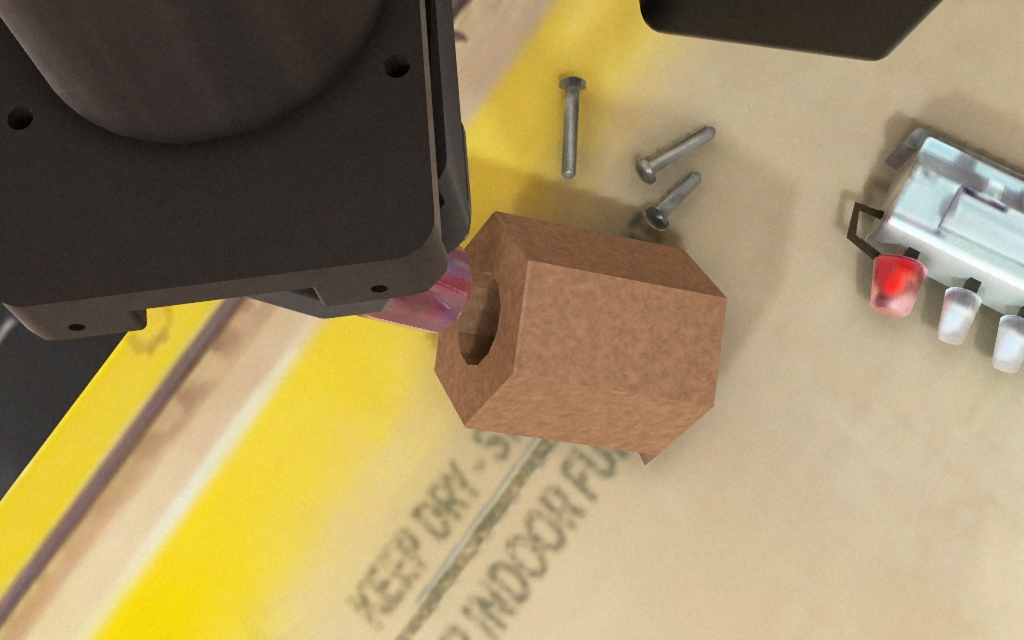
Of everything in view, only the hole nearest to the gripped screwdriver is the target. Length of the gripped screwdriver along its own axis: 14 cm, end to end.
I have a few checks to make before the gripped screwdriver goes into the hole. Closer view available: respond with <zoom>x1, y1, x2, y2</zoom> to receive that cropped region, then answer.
<zoom>380, 210, 620, 450</zoom>
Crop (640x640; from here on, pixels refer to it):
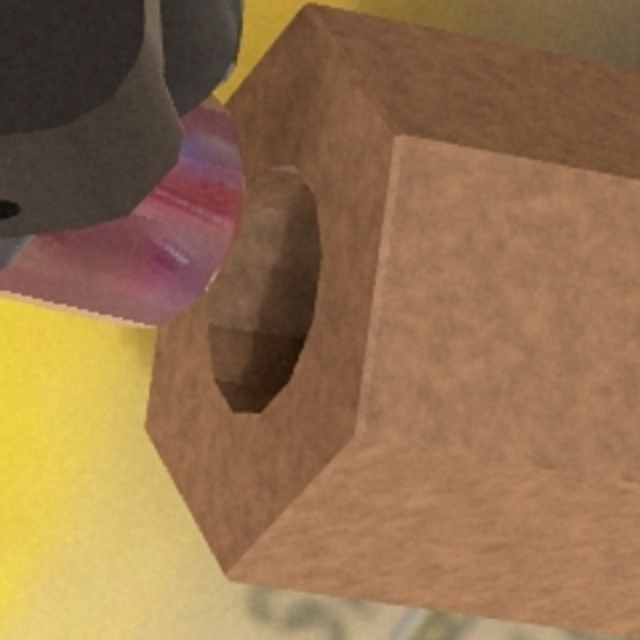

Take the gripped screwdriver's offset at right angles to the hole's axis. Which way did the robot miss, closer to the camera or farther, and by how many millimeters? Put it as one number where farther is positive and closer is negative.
-5.7 mm

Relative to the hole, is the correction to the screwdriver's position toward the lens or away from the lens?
Away from the lens

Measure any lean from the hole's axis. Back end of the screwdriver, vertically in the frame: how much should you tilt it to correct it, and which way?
3°, down

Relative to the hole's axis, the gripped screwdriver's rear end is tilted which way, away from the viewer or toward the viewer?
Toward

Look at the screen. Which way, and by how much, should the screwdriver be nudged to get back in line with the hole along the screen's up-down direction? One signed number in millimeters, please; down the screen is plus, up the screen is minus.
+5.2 mm

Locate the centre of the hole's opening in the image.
(263, 289)

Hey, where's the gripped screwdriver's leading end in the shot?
(200, 214)

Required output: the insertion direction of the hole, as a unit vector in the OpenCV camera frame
[0.89, 0.15, 0.43]

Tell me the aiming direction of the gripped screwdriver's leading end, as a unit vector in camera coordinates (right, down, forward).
[0.76, 0.19, 0.62]

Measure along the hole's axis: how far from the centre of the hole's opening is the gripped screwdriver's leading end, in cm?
0.94 cm

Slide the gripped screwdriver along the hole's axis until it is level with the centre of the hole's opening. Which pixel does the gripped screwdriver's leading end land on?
(302, 233)
